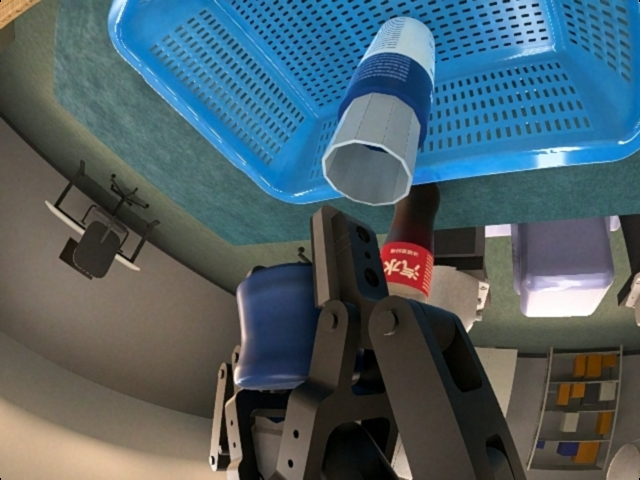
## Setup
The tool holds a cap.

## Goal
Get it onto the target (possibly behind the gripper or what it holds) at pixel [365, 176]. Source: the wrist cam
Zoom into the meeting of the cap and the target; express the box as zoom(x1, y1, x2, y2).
zoom(180, 50, 560, 430)
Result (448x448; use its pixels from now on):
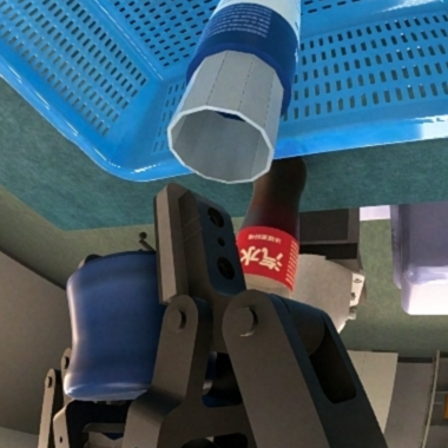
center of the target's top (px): [219, 149]
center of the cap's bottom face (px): [133, 279]
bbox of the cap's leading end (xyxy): [72, 250, 193, 300]
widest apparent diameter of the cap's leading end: 121 px
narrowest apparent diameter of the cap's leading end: 49 px
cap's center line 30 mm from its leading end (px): [143, 367]
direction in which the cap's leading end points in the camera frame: [-0.13, -0.83, 0.54]
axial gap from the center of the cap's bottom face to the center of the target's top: 48.1 mm
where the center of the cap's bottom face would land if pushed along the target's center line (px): [177, 170]

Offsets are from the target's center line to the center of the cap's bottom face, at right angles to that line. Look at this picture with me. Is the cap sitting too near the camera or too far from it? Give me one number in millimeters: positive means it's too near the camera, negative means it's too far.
-21.0 mm

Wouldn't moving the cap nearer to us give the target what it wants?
Yes

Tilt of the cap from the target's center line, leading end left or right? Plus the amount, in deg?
left, 25 degrees

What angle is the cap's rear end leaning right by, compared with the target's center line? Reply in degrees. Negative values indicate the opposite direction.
25

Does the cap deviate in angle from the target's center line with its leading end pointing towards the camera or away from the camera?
away

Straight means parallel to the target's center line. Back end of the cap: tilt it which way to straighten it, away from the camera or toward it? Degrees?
Away from the camera, 10°
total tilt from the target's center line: 27 degrees
